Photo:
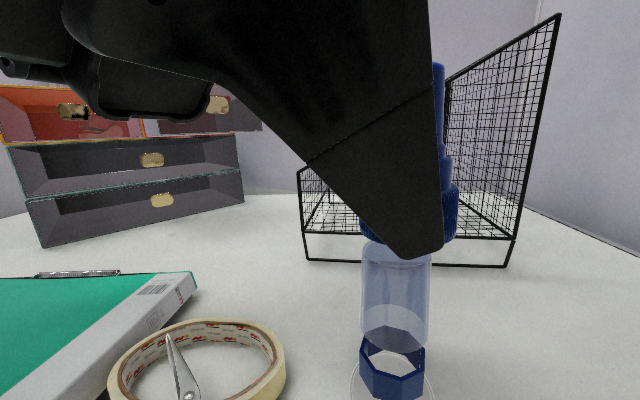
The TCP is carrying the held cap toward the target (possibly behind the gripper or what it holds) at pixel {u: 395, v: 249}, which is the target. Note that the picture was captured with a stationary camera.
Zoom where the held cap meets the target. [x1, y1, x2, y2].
[330, 160, 500, 330]
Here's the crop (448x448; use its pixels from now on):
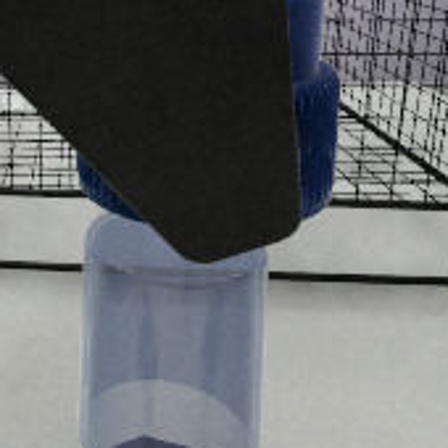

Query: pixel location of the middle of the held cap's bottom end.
(197, 181)

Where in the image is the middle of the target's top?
(173, 235)

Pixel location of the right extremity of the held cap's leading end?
(329, 188)

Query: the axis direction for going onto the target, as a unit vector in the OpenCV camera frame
[0.05, 0.96, 0.27]

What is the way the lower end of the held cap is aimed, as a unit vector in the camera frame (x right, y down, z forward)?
[0.07, 0.96, 0.26]

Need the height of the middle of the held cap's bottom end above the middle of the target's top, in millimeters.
5.8 mm

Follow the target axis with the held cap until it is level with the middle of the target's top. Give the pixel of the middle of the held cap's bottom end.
(195, 226)

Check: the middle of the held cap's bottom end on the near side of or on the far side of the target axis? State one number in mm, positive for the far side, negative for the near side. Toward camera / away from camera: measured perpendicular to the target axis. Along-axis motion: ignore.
3.0

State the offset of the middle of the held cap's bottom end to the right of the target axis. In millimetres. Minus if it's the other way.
2.5

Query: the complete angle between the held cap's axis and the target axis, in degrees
1°
